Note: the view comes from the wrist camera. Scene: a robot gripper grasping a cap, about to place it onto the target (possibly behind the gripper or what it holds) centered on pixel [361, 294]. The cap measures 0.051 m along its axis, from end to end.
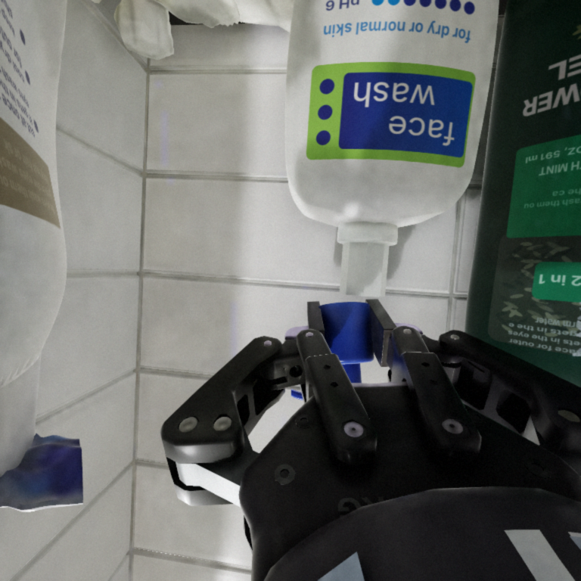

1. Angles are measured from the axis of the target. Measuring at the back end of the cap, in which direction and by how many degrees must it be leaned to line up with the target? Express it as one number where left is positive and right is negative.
+9°

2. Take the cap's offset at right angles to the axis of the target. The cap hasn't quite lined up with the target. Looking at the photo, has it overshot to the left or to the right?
It has overshot to the left.

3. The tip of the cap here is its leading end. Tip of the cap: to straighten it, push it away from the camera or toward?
Toward

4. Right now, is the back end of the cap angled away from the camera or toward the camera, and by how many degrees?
Toward the camera, 14 degrees

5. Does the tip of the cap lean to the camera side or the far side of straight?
It leans to the far side, by 14°.
